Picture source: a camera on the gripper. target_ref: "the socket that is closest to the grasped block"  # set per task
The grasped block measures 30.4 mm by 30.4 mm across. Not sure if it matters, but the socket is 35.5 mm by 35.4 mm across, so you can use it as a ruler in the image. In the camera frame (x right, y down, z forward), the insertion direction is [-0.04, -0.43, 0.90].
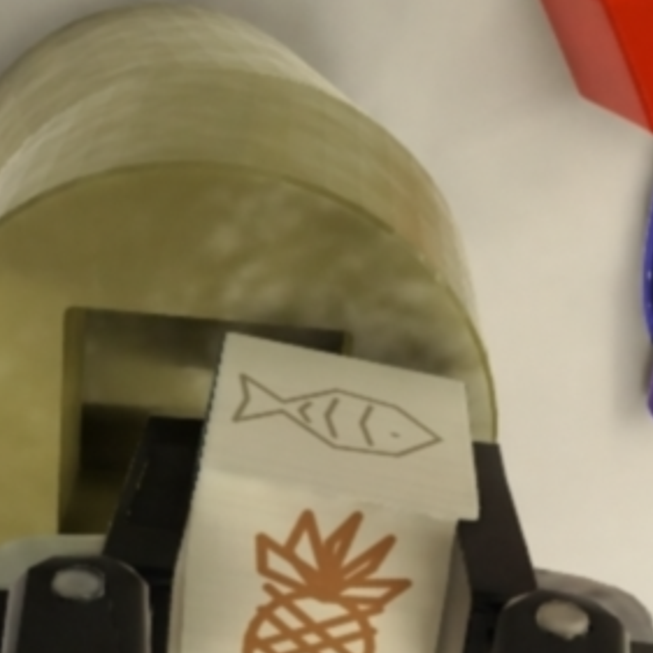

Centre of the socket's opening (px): [200, 441]
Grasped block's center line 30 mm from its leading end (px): [310, 607]

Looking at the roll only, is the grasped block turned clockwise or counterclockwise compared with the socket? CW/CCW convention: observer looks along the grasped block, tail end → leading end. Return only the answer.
Clockwise

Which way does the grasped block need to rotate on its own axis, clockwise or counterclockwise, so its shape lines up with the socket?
Counterclockwise
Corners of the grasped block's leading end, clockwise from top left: [224, 327], [466, 379], [405, 575], [177, 531]
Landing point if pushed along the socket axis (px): [319, 444]
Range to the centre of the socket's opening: 18.6 cm
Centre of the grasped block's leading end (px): [318, 457]

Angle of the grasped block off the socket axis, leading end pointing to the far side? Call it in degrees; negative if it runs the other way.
0
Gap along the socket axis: 3.1 mm
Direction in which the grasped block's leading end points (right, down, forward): [-0.02, -0.43, 0.90]

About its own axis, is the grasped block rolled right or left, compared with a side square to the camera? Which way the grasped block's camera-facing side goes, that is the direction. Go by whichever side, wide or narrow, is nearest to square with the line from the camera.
Right

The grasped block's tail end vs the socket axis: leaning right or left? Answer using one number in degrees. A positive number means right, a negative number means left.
-1
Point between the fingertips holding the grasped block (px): [317, 499]

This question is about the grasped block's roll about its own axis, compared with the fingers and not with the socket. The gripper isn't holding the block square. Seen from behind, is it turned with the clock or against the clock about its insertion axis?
It's turned with the clock.

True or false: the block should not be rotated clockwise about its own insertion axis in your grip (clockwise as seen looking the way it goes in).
True
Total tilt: 1 degree
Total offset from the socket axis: 15.1 mm
